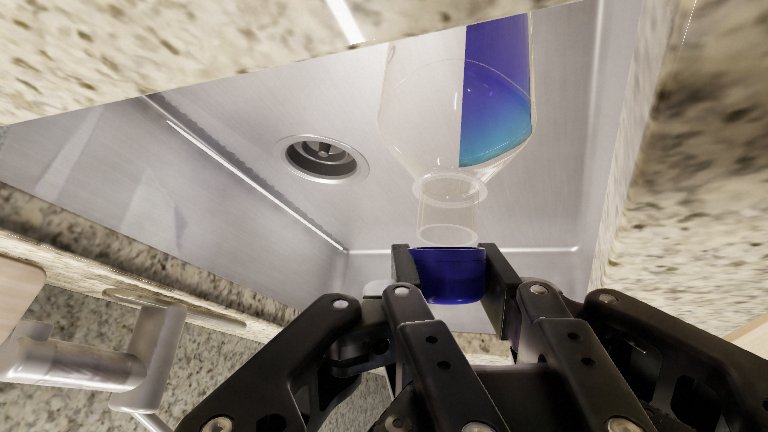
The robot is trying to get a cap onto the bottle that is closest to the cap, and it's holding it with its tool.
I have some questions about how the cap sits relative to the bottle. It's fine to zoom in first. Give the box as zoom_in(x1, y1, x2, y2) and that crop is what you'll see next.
zoom_in(370, 170, 520, 320)
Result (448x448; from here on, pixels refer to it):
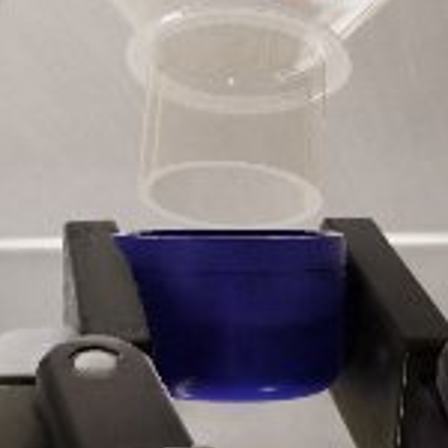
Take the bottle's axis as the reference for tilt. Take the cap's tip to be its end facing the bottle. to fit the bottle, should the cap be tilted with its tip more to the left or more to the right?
right
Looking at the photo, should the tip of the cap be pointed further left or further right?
It should be pointed further right.
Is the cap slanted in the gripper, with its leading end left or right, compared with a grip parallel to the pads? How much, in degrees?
0 degrees
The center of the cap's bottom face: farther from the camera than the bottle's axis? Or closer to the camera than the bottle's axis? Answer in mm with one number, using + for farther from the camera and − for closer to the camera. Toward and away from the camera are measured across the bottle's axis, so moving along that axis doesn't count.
-7.1
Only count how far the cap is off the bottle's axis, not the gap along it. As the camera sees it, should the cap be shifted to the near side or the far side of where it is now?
the far side
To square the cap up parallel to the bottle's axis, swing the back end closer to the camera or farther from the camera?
closer
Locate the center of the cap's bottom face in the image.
(226, 233)
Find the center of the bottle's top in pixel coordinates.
(228, 197)
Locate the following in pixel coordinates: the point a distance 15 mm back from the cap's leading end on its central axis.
(227, 349)
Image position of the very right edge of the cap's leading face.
(344, 233)
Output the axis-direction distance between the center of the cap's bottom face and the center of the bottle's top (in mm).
7.8 mm
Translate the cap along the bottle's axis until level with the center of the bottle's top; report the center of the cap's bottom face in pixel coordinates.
(229, 177)
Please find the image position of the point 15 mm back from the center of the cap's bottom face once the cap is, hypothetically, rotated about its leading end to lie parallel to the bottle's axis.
(219, 345)
